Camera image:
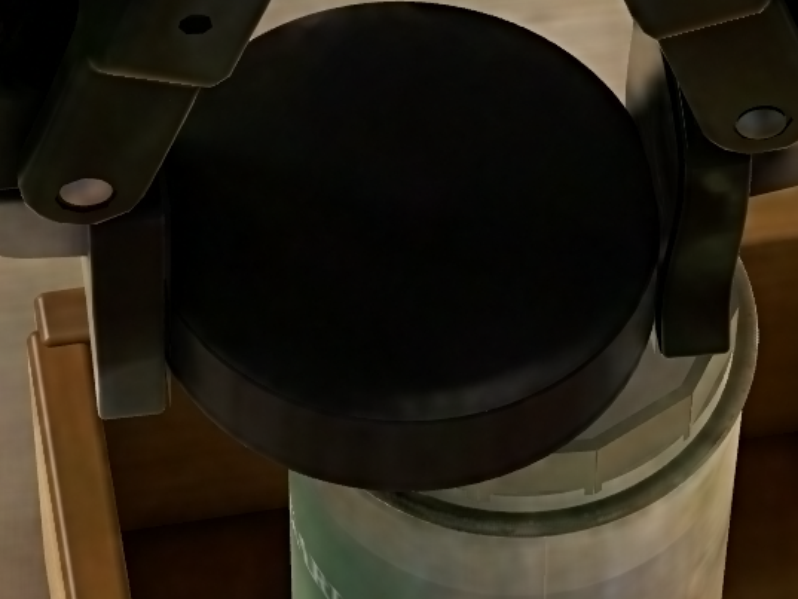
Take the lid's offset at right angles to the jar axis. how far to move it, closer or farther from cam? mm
farther, 4.9 mm

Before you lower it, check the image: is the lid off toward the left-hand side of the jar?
Yes
